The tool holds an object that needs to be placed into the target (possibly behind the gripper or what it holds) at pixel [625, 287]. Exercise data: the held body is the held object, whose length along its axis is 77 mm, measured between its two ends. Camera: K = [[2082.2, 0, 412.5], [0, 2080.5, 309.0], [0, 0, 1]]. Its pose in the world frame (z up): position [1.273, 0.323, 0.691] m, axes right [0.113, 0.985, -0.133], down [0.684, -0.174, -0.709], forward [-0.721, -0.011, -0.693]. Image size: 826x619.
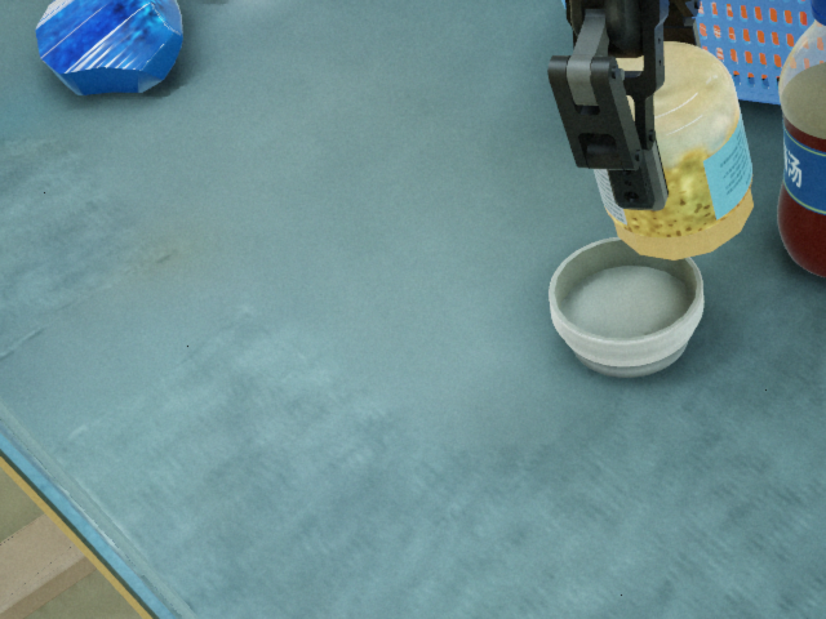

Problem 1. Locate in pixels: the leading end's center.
(683, 208)
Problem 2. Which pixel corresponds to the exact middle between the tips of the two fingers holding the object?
(663, 142)
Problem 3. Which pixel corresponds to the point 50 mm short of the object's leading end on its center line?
(662, 127)
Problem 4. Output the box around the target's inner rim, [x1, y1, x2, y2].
[554, 239, 696, 338]
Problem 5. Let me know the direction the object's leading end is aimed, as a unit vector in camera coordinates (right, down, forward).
[0.26, 0.67, 0.69]
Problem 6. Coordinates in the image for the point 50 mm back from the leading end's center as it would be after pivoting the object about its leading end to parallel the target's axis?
(678, 122)
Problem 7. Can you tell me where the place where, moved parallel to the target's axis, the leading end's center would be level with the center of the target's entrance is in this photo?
(686, 261)
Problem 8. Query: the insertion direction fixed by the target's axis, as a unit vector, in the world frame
[0.00, 0.00, -1.00]
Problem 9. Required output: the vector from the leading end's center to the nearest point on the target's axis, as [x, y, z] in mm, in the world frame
[10.3, -29.9, 0.0]
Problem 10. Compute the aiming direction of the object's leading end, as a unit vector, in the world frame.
[-0.01, 0.14, -0.99]
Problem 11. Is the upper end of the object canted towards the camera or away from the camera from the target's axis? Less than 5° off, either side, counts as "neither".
neither
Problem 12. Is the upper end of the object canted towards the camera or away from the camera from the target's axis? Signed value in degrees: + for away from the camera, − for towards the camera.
-2
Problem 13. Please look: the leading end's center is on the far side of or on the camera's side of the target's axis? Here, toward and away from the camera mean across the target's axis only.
Far side
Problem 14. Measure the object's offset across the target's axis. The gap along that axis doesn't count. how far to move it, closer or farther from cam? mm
closer, 14.6 mm
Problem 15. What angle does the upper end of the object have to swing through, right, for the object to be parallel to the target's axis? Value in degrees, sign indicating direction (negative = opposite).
8
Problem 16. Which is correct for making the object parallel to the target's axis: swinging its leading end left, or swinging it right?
Left
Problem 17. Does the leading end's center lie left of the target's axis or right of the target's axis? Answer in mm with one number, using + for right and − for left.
28.1
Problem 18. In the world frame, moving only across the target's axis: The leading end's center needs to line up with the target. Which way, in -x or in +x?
+x
